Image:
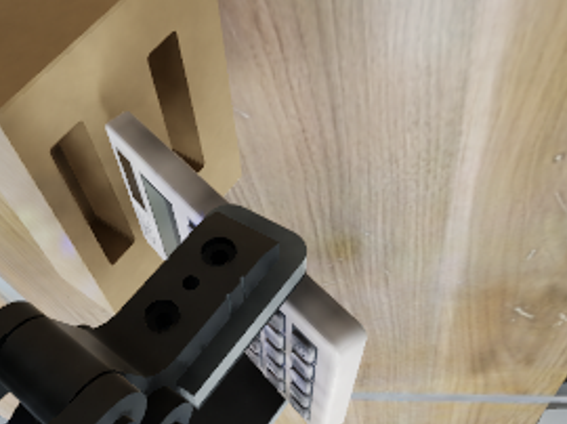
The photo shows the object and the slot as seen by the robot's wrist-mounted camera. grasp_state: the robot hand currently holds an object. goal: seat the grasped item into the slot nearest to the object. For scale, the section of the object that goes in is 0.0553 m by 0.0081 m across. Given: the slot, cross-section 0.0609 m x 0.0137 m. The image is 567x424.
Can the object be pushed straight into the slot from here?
No. Swing the object's tail end 15° up in the image and 7° farther from the camera, pivoting on its leading end. Move the object 11.6 mm down in the image. Then guide it straight in.
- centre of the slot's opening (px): [98, 202]
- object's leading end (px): [136, 180]
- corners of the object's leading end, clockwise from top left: [102, 121], [126, 106], [162, 226], [144, 238]
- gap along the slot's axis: 8.5 mm
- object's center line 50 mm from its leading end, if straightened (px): [274, 253]
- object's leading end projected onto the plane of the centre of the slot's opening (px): [117, 170]
